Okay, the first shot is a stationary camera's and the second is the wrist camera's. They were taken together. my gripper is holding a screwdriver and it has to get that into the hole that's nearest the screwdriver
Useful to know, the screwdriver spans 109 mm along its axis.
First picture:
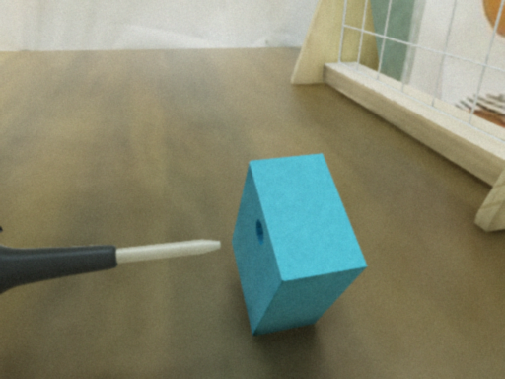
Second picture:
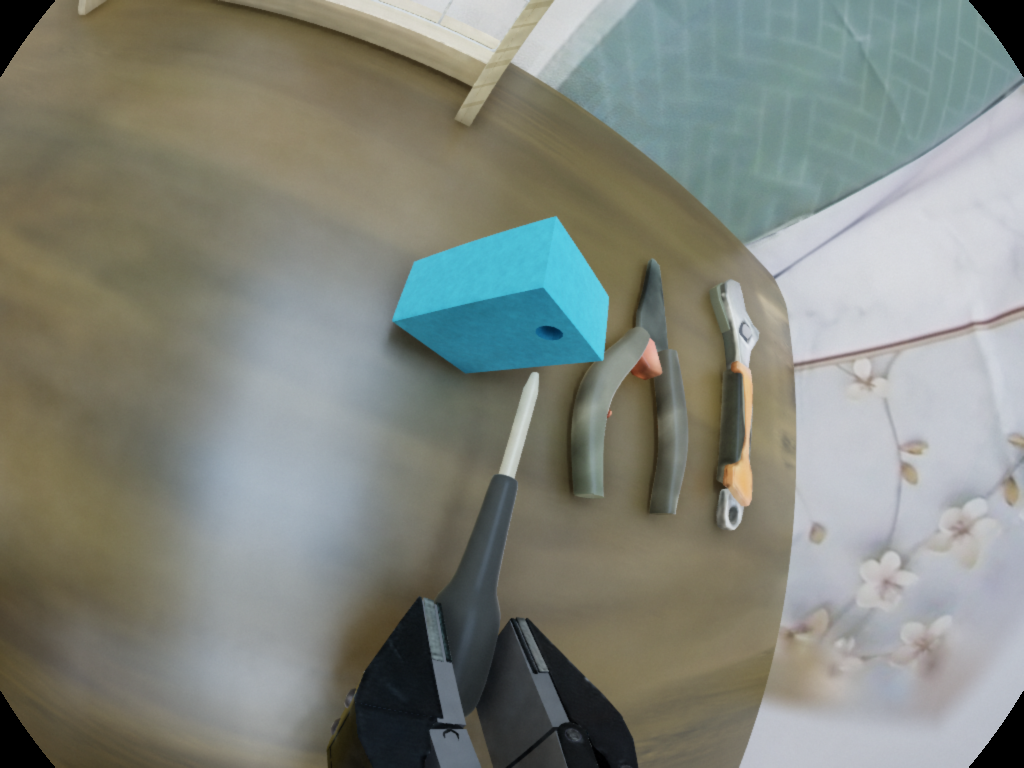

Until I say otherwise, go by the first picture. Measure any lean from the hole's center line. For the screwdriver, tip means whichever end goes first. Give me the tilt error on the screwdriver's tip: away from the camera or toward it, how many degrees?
Toward the camera, 5°
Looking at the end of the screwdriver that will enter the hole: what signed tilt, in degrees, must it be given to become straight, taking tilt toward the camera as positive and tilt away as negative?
-5°
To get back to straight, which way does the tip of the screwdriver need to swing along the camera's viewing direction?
Away from the camera
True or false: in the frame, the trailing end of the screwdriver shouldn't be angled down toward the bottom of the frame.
False
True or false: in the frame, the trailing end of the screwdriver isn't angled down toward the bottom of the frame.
True
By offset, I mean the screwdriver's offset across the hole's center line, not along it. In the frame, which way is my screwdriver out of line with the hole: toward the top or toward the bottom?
bottom
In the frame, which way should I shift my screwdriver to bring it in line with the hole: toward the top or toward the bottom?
top
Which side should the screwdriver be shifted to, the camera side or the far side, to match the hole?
The camera side, 2.4 mm.
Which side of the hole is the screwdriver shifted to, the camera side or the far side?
The far side, 2.4 mm.
